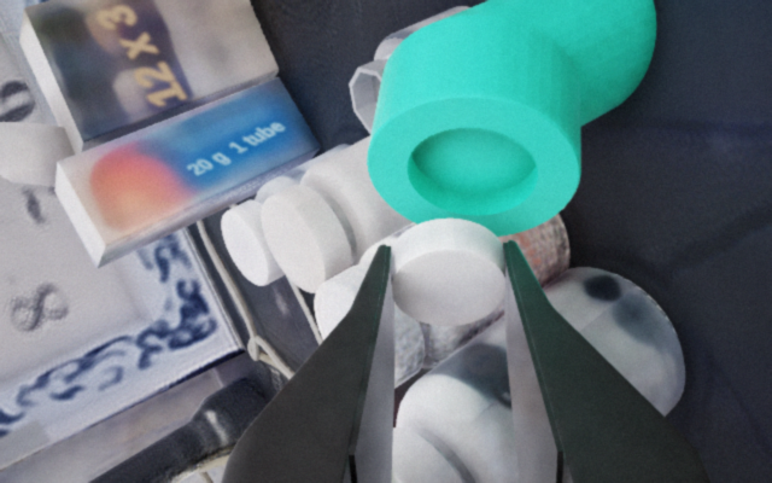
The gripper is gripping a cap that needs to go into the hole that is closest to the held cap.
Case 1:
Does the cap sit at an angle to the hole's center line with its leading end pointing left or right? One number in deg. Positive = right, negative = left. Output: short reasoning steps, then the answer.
Leading end at (446, 255)
10 mm back along its center line: (448, 287)
If it were straight, that would be at (442, 290)
The difference has a component of 5.1 px right
At about 4.4 px/mm, that's 5.1 / 4.4 = 1.2 mm
Its tail end leans asin(1.2 / 10) = 7° that way, so its leading end points left
=> -7
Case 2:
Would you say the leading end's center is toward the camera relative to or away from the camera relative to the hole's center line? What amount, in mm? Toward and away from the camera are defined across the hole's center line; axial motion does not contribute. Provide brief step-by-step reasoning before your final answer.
Leading end at (446, 255), hole at (471, 174)
Gap along the axis ≈ 11.4 mm
Pushed straight in, it lands at (450, 217)
Its miss has a component of 44.7 px away from the camera
Scale that way ≈ 2.72 px/mm
Offset = 44.7 / 2.72 = 16.4 mm
=> away, 16.4 mm
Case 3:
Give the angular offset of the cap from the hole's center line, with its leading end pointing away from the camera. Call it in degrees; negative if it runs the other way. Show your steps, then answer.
If it were straight, the cap would be seen about 54° from end-on
It's seen about 47° from end-on
Its tail end leans 54 - 47 = 7° toward the camera, so its leading end points away from the camera
=> 7
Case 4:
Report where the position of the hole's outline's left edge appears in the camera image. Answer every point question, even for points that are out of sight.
(406, 167)
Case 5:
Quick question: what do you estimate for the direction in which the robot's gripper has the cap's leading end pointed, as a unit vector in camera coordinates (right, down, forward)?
[0.01, -0.72, 0.70]
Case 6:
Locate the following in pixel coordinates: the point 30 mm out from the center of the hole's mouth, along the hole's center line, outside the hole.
(461, 283)
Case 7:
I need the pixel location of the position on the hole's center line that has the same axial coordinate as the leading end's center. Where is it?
(468, 213)
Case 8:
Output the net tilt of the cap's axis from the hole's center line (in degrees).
10 degrees
